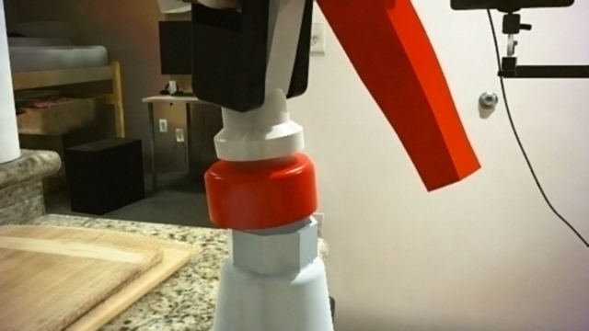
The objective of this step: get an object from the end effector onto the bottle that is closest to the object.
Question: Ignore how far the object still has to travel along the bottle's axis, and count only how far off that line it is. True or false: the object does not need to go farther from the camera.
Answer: True

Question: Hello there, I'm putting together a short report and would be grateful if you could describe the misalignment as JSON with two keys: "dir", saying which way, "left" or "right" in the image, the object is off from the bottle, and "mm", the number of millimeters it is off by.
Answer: {"dir": "left", "mm": 2.3}

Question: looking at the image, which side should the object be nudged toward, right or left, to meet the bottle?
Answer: right

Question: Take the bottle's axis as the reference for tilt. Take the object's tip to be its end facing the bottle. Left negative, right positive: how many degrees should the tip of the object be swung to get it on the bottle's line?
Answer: -5.5°

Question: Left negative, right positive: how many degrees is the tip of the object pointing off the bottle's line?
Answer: 5.5°

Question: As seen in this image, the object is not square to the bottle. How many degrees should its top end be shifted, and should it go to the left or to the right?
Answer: 5.5 degrees, to the right
